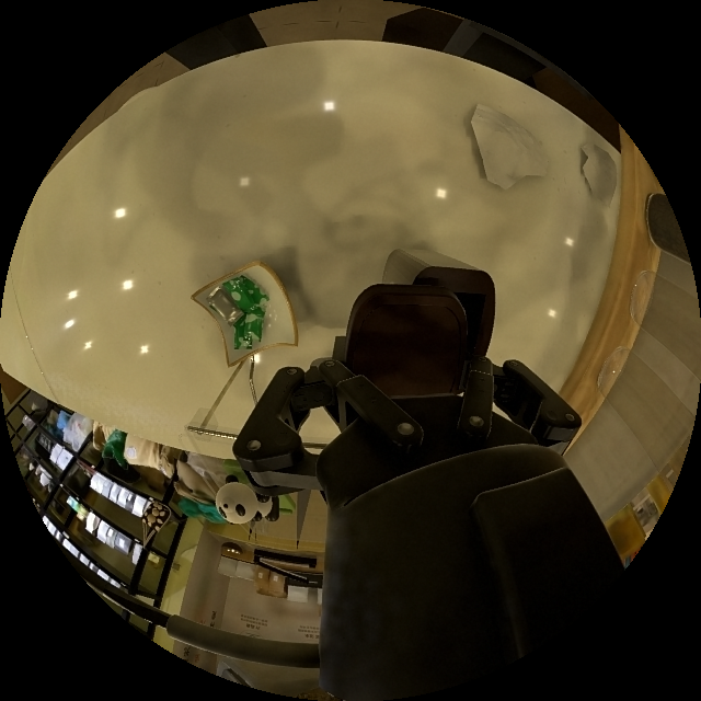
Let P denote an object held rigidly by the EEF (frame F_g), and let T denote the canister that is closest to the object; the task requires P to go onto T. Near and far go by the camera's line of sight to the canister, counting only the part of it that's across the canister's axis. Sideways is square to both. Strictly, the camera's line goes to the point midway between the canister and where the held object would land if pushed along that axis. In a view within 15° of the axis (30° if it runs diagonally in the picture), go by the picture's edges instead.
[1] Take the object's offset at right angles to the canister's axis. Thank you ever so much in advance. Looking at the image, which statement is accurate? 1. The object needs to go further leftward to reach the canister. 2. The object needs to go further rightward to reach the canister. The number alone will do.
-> 2
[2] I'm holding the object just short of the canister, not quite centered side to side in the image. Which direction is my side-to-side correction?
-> Rightward.
